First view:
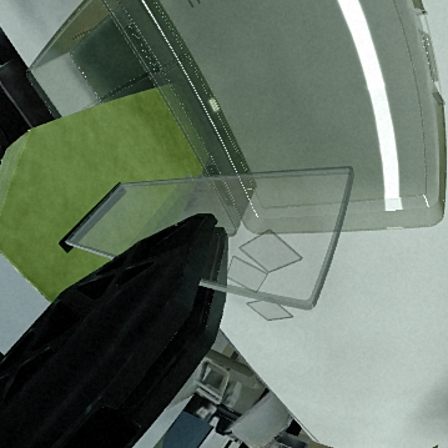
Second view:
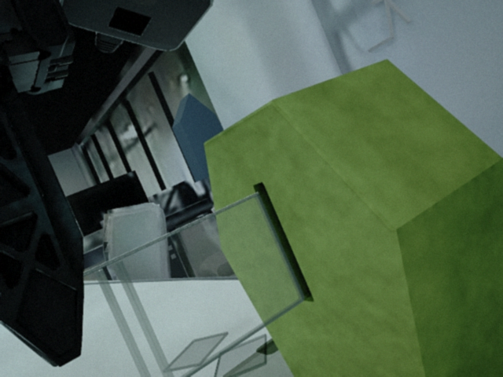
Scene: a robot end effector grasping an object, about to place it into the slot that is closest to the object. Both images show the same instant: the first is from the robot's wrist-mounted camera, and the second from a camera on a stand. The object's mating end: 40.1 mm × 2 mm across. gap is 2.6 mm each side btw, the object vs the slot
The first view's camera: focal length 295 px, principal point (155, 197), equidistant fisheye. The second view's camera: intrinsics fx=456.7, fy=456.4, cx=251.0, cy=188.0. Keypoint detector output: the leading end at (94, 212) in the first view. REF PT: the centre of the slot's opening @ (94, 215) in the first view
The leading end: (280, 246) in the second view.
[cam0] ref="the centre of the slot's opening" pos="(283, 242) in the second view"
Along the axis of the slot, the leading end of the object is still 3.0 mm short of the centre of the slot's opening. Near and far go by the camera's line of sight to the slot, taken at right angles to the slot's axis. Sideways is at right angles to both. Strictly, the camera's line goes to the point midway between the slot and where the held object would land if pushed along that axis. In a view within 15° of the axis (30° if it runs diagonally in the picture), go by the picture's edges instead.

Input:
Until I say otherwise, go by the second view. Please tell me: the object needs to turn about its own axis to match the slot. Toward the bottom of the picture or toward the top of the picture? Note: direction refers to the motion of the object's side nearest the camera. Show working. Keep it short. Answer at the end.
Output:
Across its leading end, its midline runs from (257, 192) to (304, 299)
Matched to the slot, that would run from (258, 192) to (303, 299)
So it's rolled about 2° toward the top of the picture
Answer: down
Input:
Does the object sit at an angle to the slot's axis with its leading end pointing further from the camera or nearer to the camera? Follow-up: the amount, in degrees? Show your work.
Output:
Leading end at (280, 246)
50 mm back along its center line: (149, 319)
If it were straight, that would be at (150, 321)
The difference has a component of 0.6 px nearer to the camera
At about 0.79 px/mm, that's 0.6 / 0.79 = 0.8 mm
Its rear end leans asin(0.8 / 50) = 1° that way, so its leading end points further from the camera
Answer: 1° further
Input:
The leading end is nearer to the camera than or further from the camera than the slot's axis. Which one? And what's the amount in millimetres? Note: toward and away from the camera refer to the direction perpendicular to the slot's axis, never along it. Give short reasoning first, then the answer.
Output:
The second view: leading end at (280, 246), slot at (283, 242)
The first view: leading end at (94, 212), slot at (94, 215)
Let g be the gap along the axis, d the offset away from the second view's camera, and s the offset downward in the second view
s ≈ 0.5 mm
In the second view it looks 1.3 mm out along the axis: 0.86 g + 0.51 d = 1.3
In the first view it looks -1.7 mm across the axis (down is positive): 0.51 d - 0.86 s = -1.7
Solving: g = 3.0 mm, d = -2.5 mm
Answer: 2.5 mm nearer
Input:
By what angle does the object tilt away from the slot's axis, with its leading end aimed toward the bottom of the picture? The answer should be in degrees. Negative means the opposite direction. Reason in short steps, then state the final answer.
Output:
Leading end at (280, 246)
50 mm back along its center line: (149, 319)
If it were straight, that would be at (150, 321)
The difference has a component of 2.1 px toward the top of the picture
At about 3.54 px/mm, that's 2.1 / 3.54 = 0.6 mm
Its rear end leans asin(0.6 / 50) = 1° that way, so its leading end points toward the bottom of the picture
Answer: +1
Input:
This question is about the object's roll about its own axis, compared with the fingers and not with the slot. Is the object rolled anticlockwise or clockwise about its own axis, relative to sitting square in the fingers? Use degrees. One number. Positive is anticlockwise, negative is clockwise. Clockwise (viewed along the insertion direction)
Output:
+1
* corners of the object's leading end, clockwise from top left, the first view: (119, 183), (121, 186), (67, 244), (64, 241)
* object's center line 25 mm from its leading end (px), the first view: (122, 214)
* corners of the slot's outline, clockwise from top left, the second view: (252, 185), (262, 181), (314, 301), (302, 300)
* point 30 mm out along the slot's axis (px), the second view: (212, 283)
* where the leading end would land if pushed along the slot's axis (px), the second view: (287, 242)
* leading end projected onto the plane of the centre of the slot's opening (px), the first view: (91, 212)
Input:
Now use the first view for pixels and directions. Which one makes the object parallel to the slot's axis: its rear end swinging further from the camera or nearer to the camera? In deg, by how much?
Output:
1° further
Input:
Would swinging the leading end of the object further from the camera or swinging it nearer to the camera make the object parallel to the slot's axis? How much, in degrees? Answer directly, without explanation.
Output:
1° nearer
